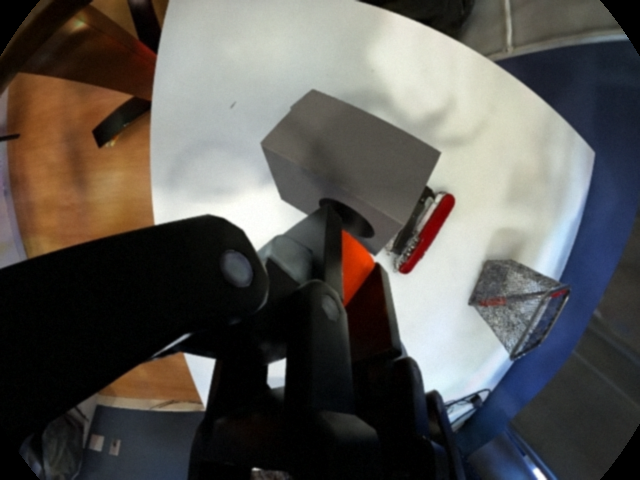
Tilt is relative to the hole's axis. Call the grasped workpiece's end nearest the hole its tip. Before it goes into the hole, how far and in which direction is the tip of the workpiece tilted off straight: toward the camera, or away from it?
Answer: 2° away from the camera
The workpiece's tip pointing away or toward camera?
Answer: away
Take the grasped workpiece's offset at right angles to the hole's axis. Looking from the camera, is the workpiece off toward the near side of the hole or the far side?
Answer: Near side
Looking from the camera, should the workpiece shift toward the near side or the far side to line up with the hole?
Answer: Far side
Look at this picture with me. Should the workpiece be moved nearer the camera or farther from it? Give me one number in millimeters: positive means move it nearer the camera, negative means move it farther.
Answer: -13.1 mm
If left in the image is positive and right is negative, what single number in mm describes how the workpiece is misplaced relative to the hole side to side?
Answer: -4.9 mm
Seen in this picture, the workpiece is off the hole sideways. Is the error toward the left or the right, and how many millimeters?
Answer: Toward the right, 4.9 mm
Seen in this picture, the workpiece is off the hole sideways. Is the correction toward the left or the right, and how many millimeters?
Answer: Toward the left, 4.9 mm
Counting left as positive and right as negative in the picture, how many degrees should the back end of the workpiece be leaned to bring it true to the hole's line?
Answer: -5°
